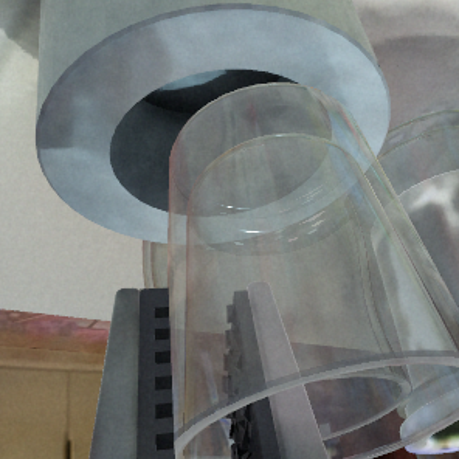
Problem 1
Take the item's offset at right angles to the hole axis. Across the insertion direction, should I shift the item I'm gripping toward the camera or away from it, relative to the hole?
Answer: I should shift it away from the camera.

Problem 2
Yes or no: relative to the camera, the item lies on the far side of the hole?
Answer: No

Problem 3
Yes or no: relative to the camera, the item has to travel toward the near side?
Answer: No

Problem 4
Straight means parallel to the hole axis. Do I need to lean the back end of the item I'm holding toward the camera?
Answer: No.

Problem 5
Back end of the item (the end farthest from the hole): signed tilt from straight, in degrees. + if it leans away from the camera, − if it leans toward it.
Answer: -3°

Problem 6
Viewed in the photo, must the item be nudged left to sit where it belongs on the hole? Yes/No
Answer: Yes

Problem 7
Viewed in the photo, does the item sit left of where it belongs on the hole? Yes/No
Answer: No
